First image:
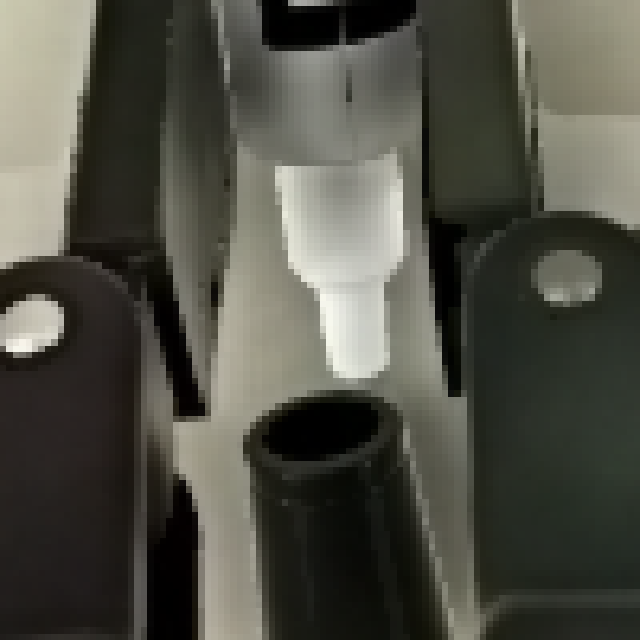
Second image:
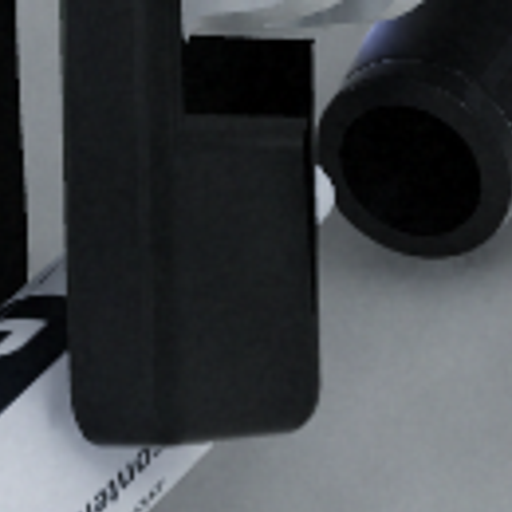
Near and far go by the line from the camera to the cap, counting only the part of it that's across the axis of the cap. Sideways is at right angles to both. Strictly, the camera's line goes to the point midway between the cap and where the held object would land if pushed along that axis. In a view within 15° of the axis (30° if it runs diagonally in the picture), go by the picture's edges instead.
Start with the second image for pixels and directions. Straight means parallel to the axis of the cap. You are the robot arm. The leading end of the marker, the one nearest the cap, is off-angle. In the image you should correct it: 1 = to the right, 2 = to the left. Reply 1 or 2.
2

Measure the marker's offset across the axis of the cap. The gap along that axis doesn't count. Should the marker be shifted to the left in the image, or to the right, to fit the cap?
It should be shifted to the right.

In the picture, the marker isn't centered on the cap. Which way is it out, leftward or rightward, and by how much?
Leftward, 5.5 mm

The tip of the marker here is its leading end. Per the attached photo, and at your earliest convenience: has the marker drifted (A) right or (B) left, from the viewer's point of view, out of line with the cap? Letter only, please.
B
